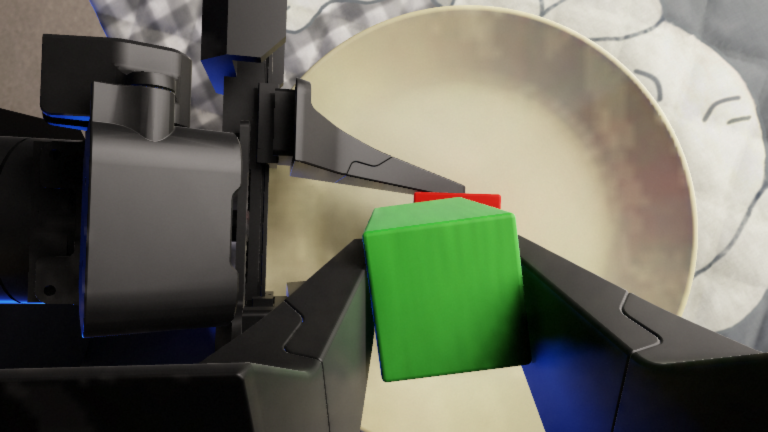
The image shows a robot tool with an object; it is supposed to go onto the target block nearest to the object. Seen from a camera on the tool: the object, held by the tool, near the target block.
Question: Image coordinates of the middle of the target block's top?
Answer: [455, 236]

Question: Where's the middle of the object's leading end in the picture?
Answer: [422, 246]

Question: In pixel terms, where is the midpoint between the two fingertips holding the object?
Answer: [429, 259]

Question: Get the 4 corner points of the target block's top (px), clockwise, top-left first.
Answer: [413, 191], [501, 193], [498, 282], [410, 278]

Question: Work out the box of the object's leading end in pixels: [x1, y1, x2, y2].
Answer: [373, 196, 472, 296]

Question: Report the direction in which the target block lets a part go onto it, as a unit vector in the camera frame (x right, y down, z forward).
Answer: [0.12, 0.00, 0.99]

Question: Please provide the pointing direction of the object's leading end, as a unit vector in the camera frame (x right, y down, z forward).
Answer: [0.01, -0.08, 1.00]

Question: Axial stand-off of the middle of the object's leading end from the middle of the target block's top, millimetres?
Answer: Can't tell exactly when looking along the axis: about 22 to 42 mm. A side view would help.

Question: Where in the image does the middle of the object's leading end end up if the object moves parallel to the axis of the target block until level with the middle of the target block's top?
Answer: [425, 242]

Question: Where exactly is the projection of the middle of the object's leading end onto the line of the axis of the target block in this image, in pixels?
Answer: [457, 240]

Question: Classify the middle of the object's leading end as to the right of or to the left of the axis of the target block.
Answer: Left

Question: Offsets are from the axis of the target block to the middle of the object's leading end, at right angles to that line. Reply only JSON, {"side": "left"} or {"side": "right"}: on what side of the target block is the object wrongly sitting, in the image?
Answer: {"side": "left"}

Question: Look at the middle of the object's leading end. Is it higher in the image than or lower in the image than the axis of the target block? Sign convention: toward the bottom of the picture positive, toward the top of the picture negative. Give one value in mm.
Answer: 2

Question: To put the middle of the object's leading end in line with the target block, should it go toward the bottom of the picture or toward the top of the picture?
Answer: Up

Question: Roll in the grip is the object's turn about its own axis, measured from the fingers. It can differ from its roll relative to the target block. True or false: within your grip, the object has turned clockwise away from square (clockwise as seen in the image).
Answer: False

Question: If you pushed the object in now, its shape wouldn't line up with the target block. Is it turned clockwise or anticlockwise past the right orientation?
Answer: It's turned anticlockwise past it.

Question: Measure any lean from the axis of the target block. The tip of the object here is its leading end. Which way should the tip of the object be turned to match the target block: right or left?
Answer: Right

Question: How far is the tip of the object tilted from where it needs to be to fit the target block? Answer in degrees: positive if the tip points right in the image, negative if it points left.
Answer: -6.1°

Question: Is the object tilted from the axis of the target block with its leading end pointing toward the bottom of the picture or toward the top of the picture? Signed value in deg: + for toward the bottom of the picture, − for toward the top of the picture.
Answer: -4.8

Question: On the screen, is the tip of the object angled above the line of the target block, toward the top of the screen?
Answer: Yes
